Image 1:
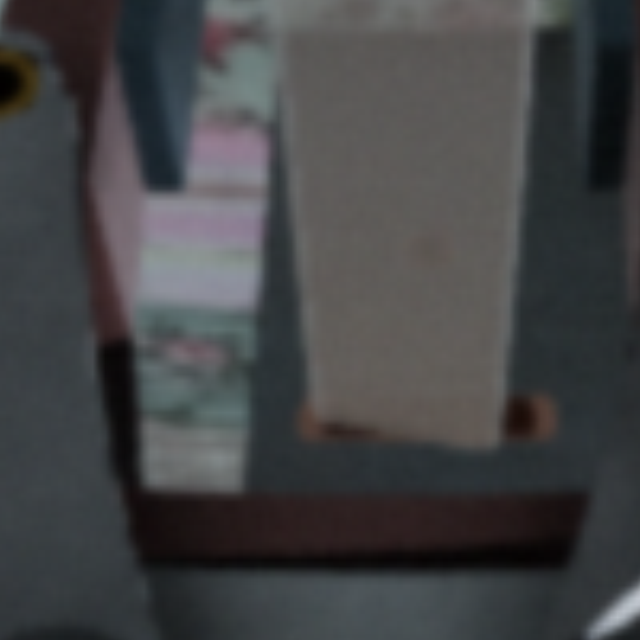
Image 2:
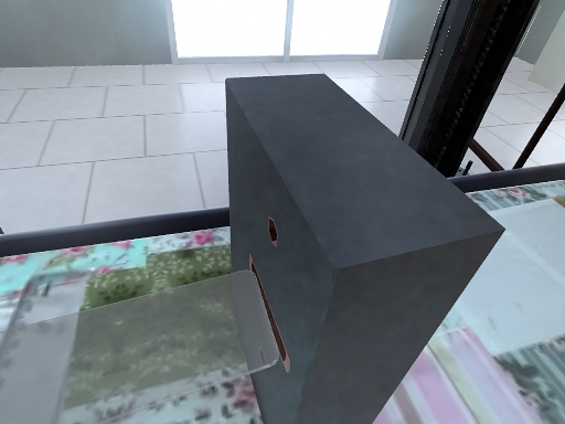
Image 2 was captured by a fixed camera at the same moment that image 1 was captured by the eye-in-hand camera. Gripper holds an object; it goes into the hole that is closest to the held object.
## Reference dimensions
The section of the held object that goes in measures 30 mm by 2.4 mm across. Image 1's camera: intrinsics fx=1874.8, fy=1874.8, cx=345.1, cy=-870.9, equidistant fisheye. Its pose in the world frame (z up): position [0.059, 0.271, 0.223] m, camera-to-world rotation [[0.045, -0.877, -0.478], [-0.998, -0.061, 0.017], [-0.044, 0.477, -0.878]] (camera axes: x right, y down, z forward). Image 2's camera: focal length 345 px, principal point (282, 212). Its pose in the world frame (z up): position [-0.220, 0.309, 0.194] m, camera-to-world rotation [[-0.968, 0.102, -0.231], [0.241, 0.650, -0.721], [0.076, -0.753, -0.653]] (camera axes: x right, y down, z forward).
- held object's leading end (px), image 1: (405, 432)
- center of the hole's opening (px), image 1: (427, 418)
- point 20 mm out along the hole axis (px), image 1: (425, 371)
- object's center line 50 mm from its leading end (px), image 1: (403, 279)
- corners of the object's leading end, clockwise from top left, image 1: (319, 409), (496, 442), (493, 454), (315, 421)
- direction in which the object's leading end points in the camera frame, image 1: [0.03, 0.92, 0.40]
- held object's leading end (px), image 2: (266, 311)
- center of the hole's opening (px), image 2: (266, 307)
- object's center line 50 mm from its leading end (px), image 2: (83, 365)
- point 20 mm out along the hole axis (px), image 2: (201, 323)
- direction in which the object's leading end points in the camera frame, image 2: [0.95, -0.21, 0.23]
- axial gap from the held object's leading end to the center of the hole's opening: 0.1 cm
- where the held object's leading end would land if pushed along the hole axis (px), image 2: (270, 310)
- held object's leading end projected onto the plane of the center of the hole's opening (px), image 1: (405, 435)
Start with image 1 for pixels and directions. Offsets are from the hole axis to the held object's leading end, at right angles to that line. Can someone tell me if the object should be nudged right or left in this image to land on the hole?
It should be nudged right.
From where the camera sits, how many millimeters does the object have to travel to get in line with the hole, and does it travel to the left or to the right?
4 mm, to the right
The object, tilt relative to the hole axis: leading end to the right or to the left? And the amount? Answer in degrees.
left, 1°
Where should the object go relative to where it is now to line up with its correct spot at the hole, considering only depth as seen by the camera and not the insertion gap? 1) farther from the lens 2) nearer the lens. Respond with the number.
1
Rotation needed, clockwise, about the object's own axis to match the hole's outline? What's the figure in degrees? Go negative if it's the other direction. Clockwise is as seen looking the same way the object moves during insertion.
-12
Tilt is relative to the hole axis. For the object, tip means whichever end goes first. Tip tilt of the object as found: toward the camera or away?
As found, the tip is tilted 5° toward the camera.
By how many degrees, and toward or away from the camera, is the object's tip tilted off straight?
5 degrees, toward the camera.
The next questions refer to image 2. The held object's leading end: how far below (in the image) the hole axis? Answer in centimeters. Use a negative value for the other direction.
0.1
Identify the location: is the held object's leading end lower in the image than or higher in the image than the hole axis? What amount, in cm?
lower, 0.1 cm
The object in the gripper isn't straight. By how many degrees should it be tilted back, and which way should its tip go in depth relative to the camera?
5°, tip away from the camera
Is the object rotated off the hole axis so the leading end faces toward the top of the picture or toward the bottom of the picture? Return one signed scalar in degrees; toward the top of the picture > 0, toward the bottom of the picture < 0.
2
